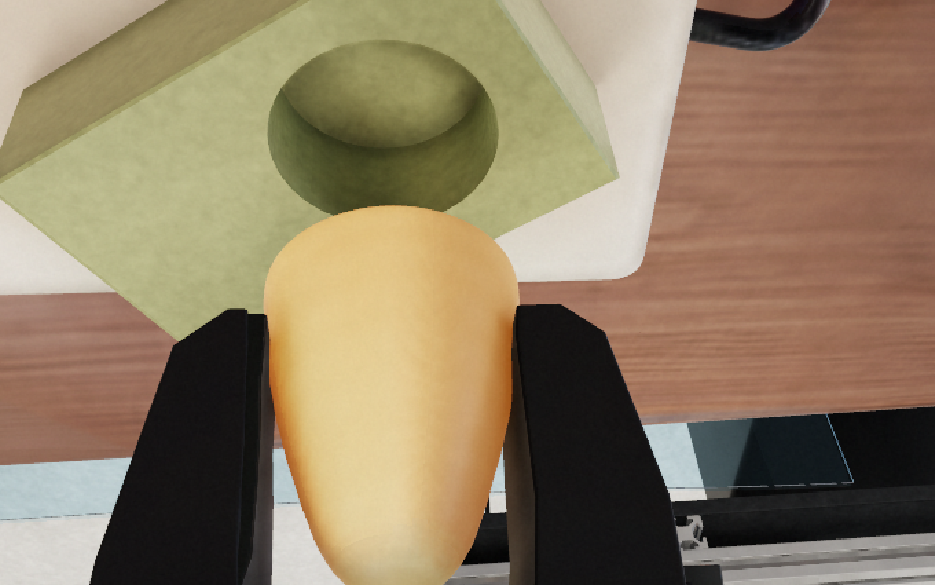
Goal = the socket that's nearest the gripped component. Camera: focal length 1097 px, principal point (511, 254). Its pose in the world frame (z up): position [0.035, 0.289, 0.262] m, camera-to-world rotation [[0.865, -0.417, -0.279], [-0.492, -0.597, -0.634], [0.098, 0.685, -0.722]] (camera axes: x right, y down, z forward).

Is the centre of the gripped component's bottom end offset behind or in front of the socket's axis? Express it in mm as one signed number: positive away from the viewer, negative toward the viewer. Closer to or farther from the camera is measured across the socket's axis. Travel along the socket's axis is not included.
4.3
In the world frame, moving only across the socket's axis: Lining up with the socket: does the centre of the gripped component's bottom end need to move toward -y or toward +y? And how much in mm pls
4.0 mm +y
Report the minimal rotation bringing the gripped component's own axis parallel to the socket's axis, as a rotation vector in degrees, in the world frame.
[-2, 2, 0]
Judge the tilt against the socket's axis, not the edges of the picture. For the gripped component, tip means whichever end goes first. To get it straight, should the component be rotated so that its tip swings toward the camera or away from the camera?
Away from the camera
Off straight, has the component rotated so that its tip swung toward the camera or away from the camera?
Toward the camera
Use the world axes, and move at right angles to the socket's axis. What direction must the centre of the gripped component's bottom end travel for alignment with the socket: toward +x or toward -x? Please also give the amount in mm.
1.8 mm +x
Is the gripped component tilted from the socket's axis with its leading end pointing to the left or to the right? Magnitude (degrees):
1 degree right
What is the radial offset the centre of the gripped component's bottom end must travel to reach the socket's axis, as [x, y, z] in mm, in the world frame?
[1.8, 4.0, 0.0]
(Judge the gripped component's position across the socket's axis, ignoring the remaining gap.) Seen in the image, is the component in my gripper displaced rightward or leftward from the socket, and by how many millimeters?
Rightward, 0.6 mm
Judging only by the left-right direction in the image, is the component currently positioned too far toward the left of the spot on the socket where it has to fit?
No
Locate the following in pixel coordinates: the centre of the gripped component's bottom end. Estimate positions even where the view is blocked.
(393, 292)
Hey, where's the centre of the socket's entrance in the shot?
(384, 138)
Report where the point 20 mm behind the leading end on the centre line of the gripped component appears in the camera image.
(395, 411)
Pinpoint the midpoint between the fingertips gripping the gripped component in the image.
(391, 340)
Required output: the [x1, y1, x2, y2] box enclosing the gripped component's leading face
[265, 201, 516, 369]
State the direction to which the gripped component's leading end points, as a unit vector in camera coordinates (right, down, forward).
[-0.09, -0.73, 0.68]
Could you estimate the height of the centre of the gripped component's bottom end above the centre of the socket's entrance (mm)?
29.1
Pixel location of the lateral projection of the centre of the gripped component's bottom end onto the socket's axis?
(388, 270)
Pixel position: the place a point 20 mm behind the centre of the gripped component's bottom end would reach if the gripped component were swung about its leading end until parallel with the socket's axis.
(396, 406)
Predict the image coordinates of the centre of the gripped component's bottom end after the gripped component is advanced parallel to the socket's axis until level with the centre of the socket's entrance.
(389, 160)
